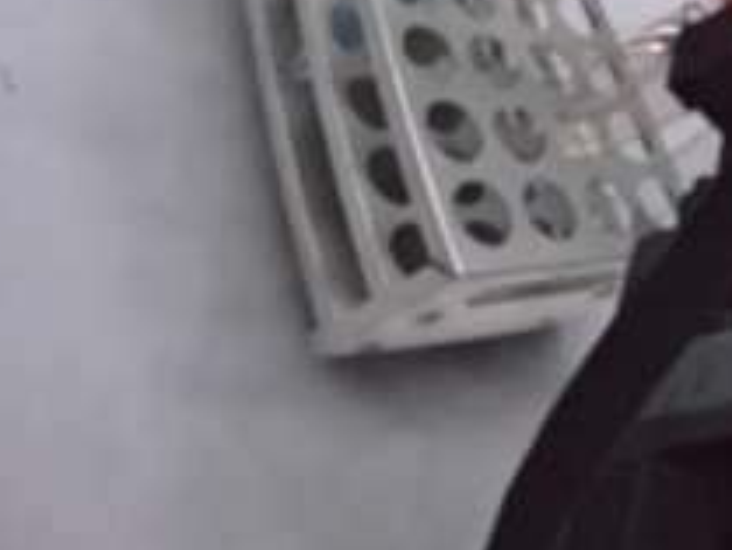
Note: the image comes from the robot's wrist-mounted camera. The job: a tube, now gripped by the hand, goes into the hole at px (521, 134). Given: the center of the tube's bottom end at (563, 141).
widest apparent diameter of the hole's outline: 67 px
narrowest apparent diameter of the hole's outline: 42 px
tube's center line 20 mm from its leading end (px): (623, 113)
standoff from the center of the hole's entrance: 17.1 mm
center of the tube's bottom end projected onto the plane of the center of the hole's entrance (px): (523, 168)
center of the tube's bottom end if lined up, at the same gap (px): (560, 106)
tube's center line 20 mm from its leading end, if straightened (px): (616, 105)
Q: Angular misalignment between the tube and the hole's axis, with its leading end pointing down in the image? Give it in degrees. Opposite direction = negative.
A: -7
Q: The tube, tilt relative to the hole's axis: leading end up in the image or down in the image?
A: up
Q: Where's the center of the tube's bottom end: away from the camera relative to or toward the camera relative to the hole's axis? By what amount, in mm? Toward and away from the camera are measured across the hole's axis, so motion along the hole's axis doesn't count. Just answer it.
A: 8.0 mm toward
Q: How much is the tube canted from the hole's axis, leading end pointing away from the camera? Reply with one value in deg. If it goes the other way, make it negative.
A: -2
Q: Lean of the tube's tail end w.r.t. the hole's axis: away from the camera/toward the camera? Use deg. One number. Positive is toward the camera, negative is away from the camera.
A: -2
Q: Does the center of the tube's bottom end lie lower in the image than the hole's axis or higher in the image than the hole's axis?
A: lower
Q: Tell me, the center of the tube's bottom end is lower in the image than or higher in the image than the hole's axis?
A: lower
